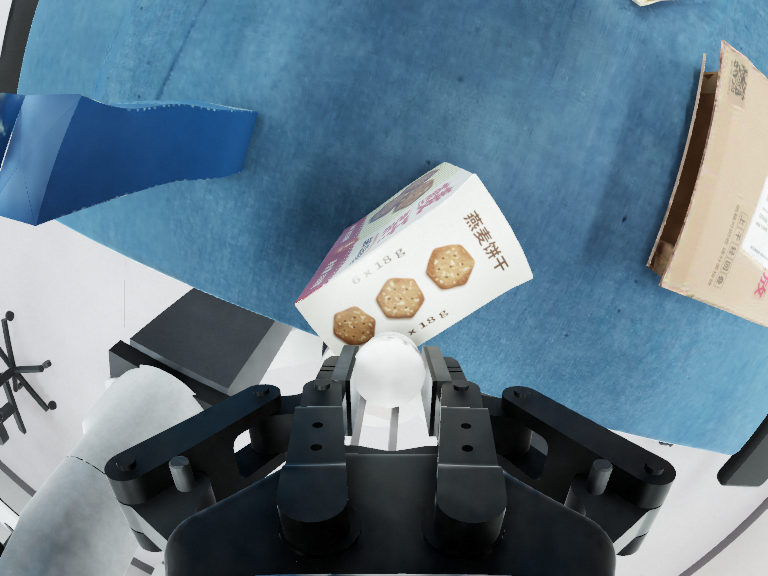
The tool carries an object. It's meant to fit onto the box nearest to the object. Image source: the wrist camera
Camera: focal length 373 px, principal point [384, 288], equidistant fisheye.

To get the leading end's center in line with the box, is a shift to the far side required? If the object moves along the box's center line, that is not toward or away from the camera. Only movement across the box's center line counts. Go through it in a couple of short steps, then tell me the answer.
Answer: Leading end at [390, 360], box at [386, 308]
Gap along the axis ≈ 8.5 mm
Pushed straight on, it lands at [391, 350]
Its miss has a component of 40.9 px to the far side
Scale that way ≈ 2.0 px/mm
Offset = 40.9 / 2.0 = 20.4 mm
So: no

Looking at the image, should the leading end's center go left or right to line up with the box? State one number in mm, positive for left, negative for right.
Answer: 4.4

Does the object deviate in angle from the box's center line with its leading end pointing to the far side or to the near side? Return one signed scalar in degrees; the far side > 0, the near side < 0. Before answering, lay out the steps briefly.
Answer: If it were straight, the object would be seen about 34° from end-on
It's seen about 14° from end-on
Its tail end leans 34 - 14 = 20° to the near side, so its leading end points to the far side
So: 20
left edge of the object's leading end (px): [361, 356]
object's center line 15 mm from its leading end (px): [389, 369]
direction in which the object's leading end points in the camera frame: [0.06, -0.05, 1.00]
